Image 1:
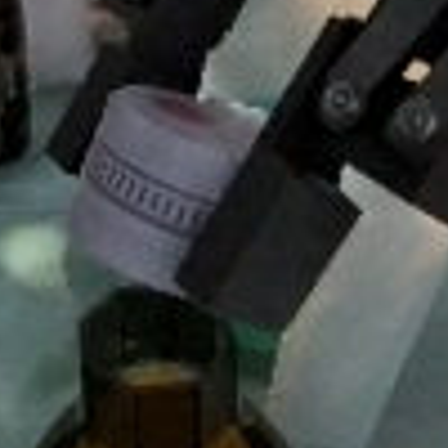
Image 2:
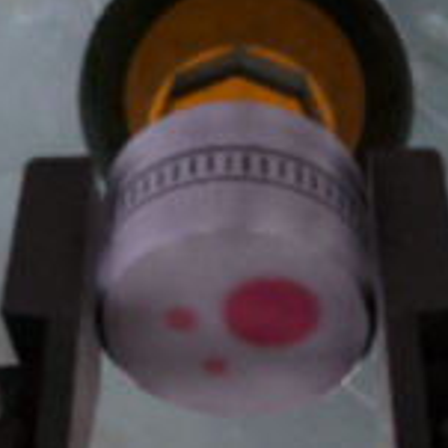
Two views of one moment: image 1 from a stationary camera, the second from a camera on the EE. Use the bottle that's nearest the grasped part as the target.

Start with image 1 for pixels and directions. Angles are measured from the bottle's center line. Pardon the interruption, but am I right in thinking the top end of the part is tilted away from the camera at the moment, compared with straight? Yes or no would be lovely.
Yes

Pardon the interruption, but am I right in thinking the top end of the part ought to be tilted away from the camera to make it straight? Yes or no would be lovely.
No

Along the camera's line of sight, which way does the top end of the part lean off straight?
Away from the camera

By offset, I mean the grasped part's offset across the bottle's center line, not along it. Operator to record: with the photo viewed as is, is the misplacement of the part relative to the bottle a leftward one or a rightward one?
Rightward

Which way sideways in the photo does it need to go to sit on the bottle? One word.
left

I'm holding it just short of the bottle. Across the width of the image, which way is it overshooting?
To the right.

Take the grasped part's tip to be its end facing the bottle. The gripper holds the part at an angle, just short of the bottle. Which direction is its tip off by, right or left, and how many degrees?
Left, 22 degrees

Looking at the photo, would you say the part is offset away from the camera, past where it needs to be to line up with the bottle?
Yes
